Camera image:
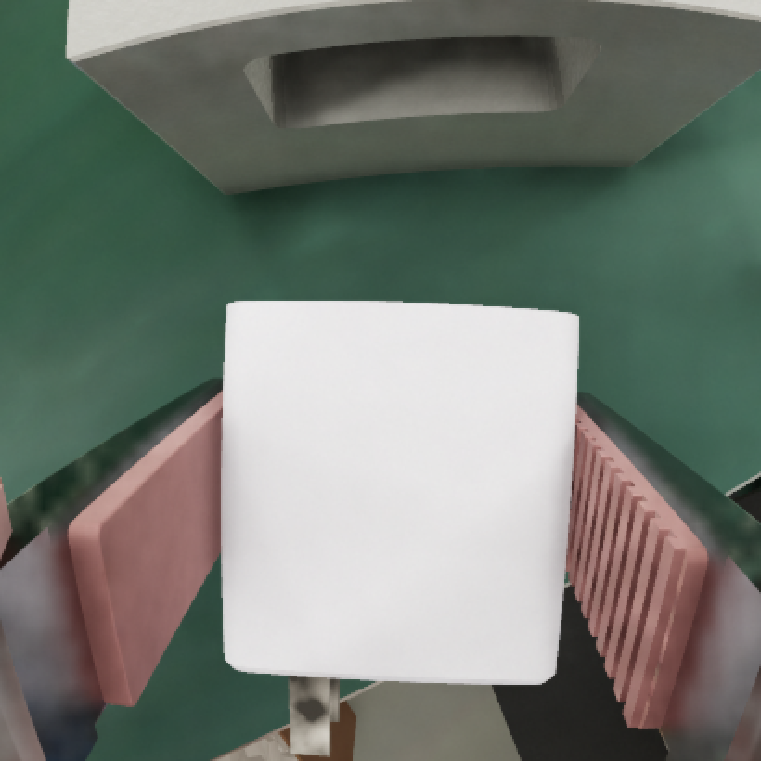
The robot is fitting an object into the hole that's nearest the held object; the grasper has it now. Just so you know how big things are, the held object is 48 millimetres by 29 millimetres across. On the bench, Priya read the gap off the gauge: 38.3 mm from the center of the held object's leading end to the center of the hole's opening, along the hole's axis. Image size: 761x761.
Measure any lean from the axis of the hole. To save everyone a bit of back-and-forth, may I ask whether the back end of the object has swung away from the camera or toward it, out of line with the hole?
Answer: Toward
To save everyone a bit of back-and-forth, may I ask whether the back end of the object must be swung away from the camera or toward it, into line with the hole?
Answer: Away
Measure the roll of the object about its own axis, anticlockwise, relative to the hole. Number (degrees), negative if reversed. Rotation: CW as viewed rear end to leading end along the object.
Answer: 1
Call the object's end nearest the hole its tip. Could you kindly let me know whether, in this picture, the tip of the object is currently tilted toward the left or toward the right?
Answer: The tip is tilted toward the right.
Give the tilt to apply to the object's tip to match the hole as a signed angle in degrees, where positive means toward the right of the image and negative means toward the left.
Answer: -7°
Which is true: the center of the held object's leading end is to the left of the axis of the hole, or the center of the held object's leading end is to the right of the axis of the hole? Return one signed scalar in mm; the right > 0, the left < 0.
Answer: -6.2
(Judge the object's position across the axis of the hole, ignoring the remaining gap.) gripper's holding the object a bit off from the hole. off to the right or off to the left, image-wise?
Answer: to the left
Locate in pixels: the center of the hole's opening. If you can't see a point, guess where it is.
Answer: [422, 82]
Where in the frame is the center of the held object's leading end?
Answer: [403, 319]
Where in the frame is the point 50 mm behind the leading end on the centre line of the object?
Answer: [391, 643]
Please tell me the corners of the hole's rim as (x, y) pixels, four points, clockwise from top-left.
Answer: [237, 60], [609, 39], [559, 112], [277, 131]
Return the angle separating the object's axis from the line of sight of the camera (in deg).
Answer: 81°
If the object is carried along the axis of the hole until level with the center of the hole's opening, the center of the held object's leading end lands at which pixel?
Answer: [382, 84]
